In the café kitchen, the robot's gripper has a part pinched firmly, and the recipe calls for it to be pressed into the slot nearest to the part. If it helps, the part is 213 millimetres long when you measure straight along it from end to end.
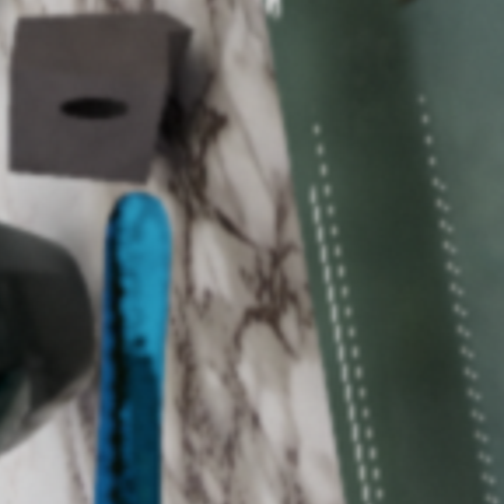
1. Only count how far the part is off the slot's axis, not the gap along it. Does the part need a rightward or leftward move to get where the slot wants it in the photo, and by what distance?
Leftward, 10 mm
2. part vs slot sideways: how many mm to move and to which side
10 mm, left
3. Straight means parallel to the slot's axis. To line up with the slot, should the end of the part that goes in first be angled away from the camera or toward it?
toward
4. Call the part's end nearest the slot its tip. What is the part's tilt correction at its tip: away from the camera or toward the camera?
The tip needs 9° toward the camera.
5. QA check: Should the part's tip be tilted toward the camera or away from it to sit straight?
The tip should be tilted 9° toward the camera.
